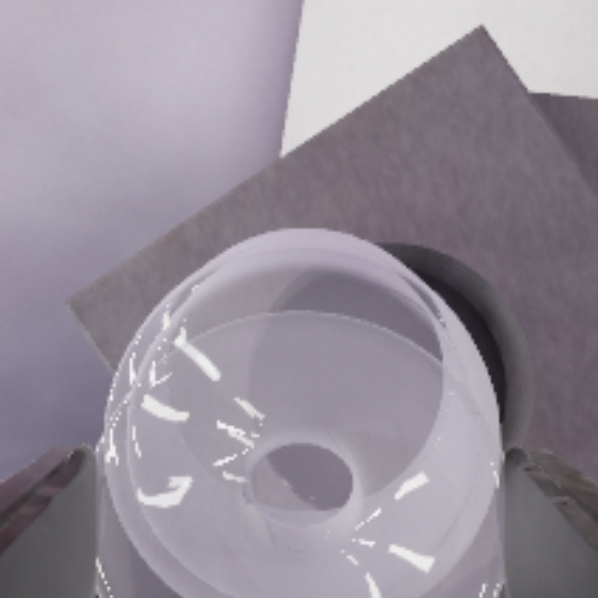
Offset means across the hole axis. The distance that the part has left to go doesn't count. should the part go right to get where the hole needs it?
yes

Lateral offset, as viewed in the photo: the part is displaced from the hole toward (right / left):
Left

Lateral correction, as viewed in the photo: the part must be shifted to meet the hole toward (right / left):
Right

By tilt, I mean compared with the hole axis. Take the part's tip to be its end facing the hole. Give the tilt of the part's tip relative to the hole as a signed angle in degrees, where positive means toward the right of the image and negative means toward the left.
+2°

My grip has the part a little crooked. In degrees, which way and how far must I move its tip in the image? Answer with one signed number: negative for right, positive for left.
2°

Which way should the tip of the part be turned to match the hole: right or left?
Left

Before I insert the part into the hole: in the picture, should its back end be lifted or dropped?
Lifted

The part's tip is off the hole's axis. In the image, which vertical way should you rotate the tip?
Down
